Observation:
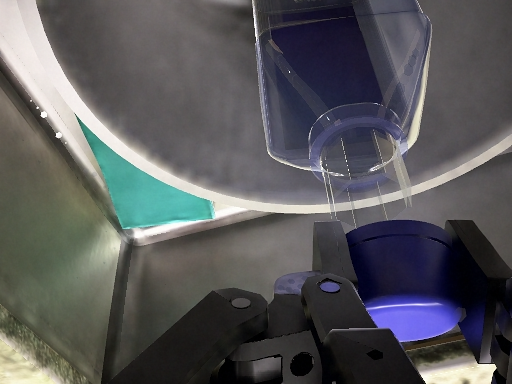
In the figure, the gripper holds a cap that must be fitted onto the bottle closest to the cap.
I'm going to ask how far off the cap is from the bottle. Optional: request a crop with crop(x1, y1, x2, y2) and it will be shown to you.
crop(212, 80, 512, 380)
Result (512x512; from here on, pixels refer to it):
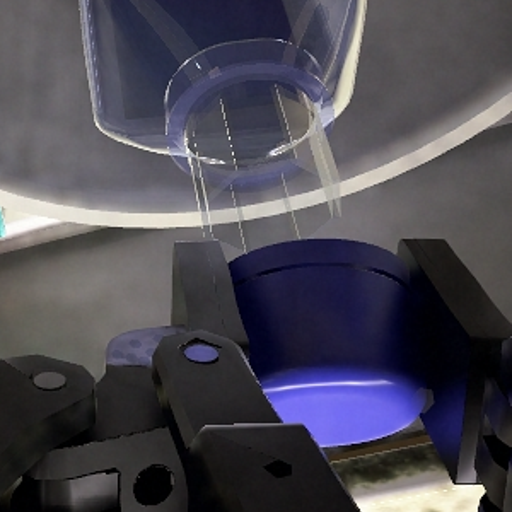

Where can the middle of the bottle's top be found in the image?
x=270, y=210

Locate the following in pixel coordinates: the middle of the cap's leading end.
x=308, y=286

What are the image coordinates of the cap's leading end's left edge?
x=211, y=296

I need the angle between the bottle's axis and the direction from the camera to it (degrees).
49.2

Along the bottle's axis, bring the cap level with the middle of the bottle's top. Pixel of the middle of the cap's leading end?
x=285, y=200

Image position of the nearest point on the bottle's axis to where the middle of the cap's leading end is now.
x=292, y=296

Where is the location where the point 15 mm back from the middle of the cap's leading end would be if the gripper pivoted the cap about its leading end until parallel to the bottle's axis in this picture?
x=329, y=364

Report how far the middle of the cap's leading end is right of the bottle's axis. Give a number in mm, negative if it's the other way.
2.9

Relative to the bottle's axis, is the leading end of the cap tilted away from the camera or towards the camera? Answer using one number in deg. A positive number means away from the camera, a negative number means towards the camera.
-9.8

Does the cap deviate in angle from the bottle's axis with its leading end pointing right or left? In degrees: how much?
7.7° right

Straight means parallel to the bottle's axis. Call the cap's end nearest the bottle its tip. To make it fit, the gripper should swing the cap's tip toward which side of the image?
Left

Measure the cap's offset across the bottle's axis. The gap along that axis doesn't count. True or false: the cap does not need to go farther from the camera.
False

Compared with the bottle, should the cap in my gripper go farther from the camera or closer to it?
It should go farther from the camera.
